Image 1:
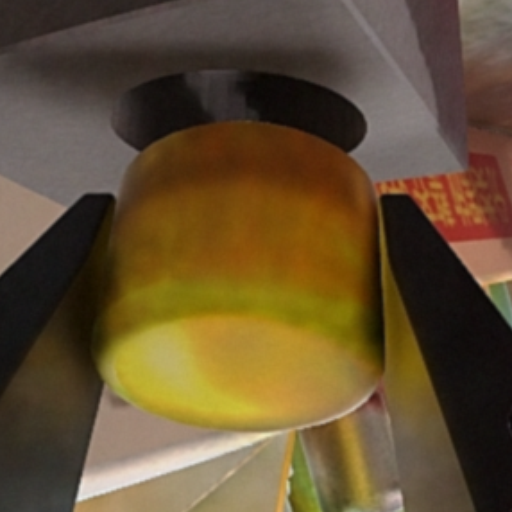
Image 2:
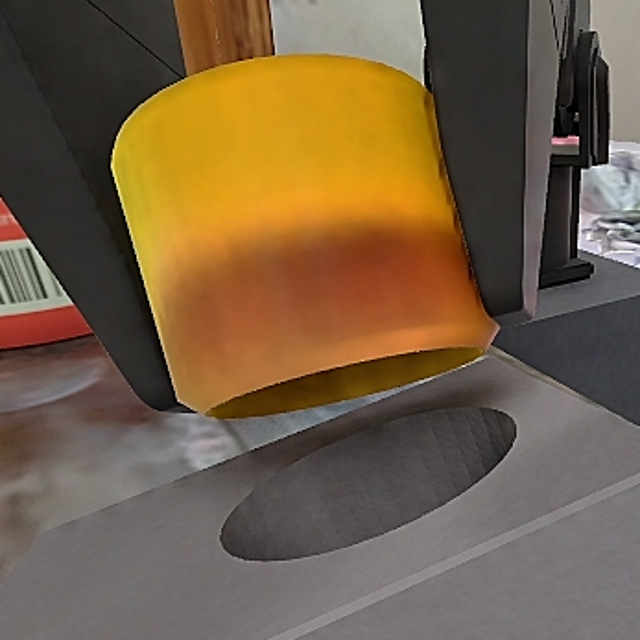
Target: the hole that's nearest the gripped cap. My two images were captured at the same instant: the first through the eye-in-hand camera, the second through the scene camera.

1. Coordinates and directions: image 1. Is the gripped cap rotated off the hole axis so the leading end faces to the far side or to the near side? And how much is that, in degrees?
20° to the far side

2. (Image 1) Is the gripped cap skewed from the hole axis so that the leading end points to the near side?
No

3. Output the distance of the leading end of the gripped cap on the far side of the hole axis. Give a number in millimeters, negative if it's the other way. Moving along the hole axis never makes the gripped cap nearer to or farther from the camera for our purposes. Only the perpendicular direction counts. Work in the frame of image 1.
-0.2

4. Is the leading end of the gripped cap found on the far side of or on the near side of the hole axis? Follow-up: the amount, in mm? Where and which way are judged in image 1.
0.2 mm to the near side

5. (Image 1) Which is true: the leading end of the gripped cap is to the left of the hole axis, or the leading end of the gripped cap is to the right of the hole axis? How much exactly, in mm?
1.9 mm right

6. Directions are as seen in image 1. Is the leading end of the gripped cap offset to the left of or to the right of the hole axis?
Right

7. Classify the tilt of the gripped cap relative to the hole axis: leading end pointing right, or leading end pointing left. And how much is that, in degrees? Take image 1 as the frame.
1° right
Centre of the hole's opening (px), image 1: (237, 128)
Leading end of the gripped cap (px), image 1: (248, 200)
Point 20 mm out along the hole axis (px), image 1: (230, 272)
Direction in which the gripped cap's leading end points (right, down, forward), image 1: [0.06, -0.78, 0.62]
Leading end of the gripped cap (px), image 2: (351, 385)
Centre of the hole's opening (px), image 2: (370, 471)
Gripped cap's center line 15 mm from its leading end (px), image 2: (314, 248)
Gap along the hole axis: 10.2 mm
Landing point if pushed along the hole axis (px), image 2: (385, 467)
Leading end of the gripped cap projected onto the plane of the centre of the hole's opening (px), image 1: (251, 128)

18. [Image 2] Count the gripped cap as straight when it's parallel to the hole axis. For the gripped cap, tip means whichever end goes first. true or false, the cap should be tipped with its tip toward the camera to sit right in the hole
false

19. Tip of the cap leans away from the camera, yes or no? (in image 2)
No

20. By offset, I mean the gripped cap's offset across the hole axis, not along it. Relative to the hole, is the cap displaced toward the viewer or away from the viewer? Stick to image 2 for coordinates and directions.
Toward the viewer

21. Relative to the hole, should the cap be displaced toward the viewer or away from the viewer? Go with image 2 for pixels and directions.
Away from the viewer
